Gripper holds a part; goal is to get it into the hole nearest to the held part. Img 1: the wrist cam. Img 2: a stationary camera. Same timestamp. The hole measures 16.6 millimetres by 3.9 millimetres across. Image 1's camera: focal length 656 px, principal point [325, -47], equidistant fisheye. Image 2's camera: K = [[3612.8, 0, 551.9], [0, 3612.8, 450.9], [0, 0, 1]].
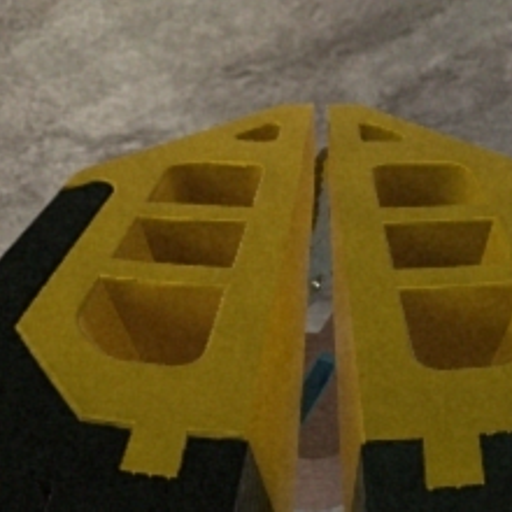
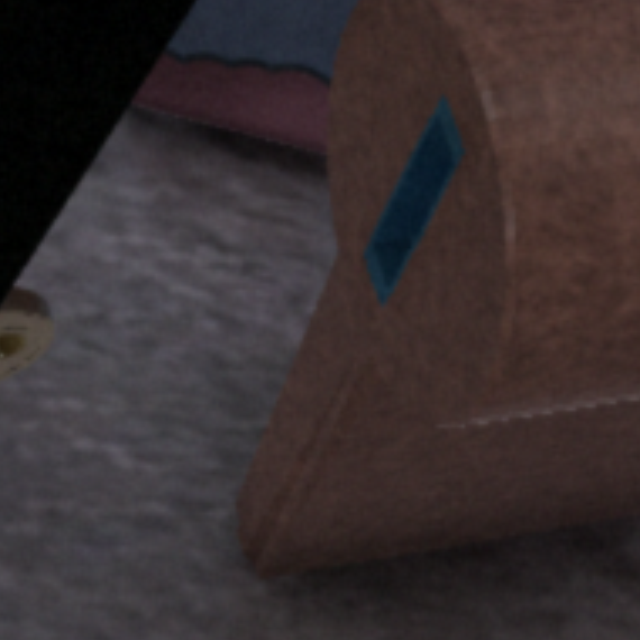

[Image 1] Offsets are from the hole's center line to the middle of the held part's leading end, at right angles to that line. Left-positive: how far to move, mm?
0.7 mm

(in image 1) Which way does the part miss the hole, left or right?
right

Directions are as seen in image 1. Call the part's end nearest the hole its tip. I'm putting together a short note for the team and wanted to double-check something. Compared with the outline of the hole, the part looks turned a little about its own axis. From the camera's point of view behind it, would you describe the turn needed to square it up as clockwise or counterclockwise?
Counterclockwise

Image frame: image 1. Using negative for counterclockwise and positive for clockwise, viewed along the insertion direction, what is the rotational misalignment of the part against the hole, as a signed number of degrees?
+6°

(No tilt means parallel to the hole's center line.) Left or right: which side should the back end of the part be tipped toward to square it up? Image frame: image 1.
Left

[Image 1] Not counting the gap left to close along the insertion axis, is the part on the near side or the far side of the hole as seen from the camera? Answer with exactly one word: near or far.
far

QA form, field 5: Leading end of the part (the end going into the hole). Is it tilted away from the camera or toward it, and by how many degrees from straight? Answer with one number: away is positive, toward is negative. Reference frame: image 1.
-14°
